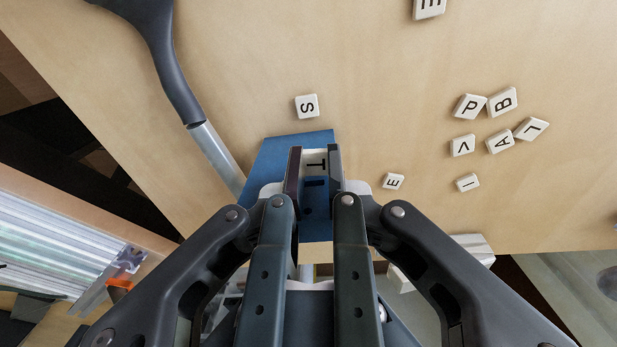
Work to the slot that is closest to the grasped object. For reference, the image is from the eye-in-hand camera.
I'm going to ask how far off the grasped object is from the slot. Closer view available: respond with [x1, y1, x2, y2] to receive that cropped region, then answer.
[260, 130, 360, 230]
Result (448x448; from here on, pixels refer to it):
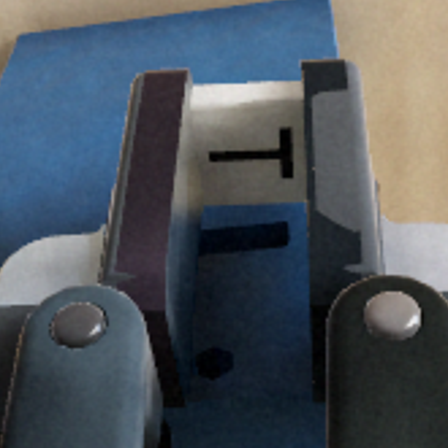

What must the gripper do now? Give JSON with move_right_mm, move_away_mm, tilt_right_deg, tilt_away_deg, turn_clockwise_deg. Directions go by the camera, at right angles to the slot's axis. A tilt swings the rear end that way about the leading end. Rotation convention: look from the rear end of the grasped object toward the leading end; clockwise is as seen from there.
{"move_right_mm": -6.3, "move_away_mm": -2.8, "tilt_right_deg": -4, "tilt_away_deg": 6, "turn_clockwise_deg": -1}

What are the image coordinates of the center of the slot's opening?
[218, 240]

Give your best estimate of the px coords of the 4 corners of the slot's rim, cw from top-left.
[151, 235], [288, 221], [289, 246], [147, 260]

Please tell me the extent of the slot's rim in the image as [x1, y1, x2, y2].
[147, 221, 289, 260]

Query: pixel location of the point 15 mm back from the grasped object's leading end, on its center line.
[248, 115]

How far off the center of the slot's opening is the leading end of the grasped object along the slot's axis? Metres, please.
0.004 m

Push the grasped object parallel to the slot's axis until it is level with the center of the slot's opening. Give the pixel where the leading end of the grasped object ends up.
[258, 220]
